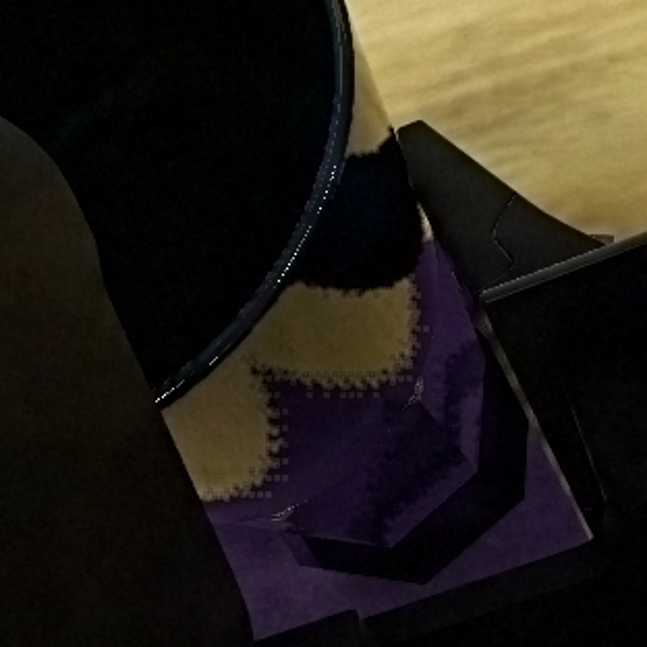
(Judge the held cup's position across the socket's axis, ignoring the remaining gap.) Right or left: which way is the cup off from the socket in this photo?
It's off to the left.

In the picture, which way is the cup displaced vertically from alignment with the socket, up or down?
Up

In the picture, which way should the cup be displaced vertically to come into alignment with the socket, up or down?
Down

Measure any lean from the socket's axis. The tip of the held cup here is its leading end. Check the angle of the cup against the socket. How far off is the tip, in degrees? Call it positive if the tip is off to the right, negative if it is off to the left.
+3°

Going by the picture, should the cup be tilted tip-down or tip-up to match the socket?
tip-down

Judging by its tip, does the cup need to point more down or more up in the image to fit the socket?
down

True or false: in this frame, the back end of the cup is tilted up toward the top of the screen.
False
